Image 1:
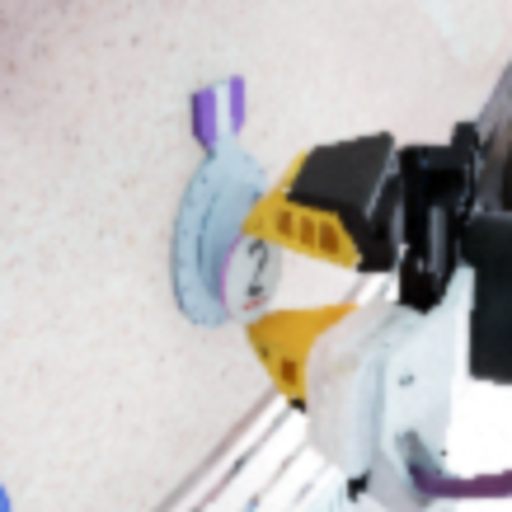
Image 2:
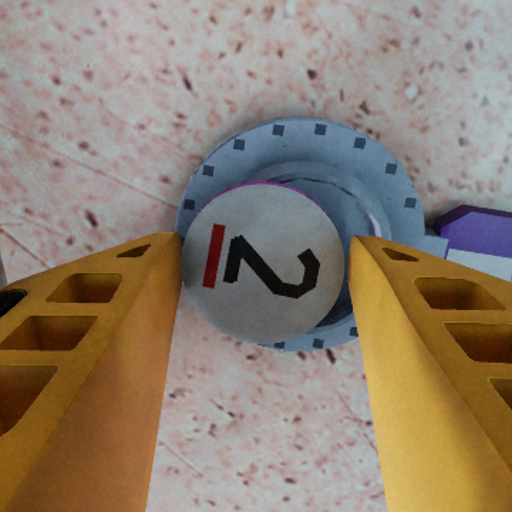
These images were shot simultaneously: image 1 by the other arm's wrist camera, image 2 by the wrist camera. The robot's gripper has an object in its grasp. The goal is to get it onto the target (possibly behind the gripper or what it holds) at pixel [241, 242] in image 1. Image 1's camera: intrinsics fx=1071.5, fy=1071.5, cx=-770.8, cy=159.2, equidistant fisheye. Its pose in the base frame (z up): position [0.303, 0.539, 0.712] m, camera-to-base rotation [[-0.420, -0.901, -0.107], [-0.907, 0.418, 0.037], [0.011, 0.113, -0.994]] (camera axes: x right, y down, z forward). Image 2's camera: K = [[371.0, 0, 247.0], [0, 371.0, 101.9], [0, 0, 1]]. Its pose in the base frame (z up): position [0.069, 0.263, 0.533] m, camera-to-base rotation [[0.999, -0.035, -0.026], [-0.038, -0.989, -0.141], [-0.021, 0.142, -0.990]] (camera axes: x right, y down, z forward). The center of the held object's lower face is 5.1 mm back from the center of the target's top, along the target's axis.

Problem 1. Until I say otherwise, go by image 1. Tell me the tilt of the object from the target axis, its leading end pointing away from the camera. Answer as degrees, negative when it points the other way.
4.1
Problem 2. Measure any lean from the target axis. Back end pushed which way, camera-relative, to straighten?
Away from the camera.
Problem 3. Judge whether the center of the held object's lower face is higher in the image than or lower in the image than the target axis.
Lower
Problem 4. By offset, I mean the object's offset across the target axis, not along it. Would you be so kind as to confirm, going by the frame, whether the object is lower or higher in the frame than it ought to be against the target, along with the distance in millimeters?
Lower, 10.3 mm
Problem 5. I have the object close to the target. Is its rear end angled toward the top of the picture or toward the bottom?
Bottom
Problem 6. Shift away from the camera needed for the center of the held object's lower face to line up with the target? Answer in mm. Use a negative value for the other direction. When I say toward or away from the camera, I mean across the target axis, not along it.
-4.0
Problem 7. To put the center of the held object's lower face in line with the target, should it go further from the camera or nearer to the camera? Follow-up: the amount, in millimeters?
4.0 mm nearer
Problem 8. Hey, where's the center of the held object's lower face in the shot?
(250, 272)
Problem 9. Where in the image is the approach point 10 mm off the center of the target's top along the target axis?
(259, 247)
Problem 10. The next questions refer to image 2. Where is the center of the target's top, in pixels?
(302, 255)
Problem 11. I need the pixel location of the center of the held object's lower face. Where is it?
(262, 258)
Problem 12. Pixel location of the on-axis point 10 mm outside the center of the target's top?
(307, 278)
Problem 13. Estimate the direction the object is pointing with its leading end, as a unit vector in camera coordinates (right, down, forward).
[0.03, -0.05, 1.00]
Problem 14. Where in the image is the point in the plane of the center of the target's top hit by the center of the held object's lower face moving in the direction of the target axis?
(261, 247)
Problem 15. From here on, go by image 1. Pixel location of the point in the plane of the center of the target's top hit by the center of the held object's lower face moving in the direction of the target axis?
(241, 269)
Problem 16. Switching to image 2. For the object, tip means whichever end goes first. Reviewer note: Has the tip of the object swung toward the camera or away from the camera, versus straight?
The tip has swung 5.3° away from the camera.
